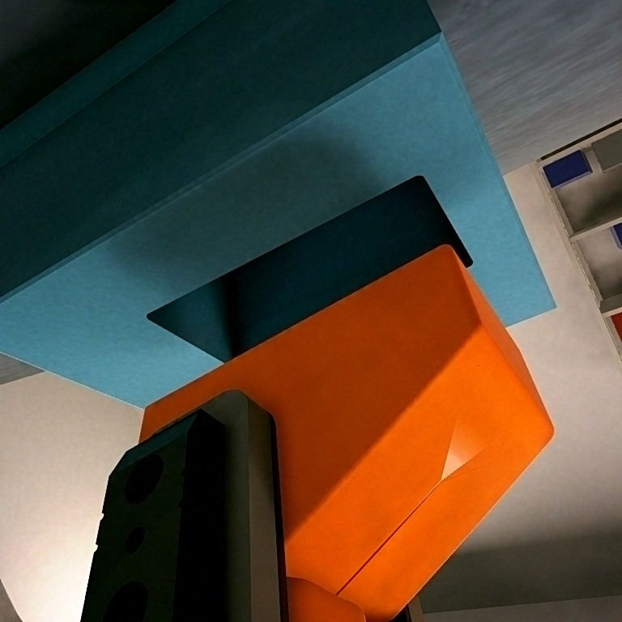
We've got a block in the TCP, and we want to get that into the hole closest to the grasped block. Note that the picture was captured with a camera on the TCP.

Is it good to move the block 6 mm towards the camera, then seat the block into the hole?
No. That move goes the wrong way. Swing the block's back end 3.4° right and 13.5° away from the camera, pivoting on its leading end. Roll it 3.0° clockwise, as seen from its back end. Move the block 6 mm away from the camera. Then slide it straight in.

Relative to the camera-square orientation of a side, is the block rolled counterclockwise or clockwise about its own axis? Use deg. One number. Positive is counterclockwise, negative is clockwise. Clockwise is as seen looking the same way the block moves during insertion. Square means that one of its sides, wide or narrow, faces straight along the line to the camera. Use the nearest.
+30.1
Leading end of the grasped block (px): [327, 380]
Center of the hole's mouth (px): [310, 290]
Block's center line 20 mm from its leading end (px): [337, 476]
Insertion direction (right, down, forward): [-0.14, -0.82, 0.56]
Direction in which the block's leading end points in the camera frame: [-0.06, -0.68, 0.73]
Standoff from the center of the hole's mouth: 25 mm
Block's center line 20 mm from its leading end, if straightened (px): [346, 487]
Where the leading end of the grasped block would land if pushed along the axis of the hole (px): [308, 272]
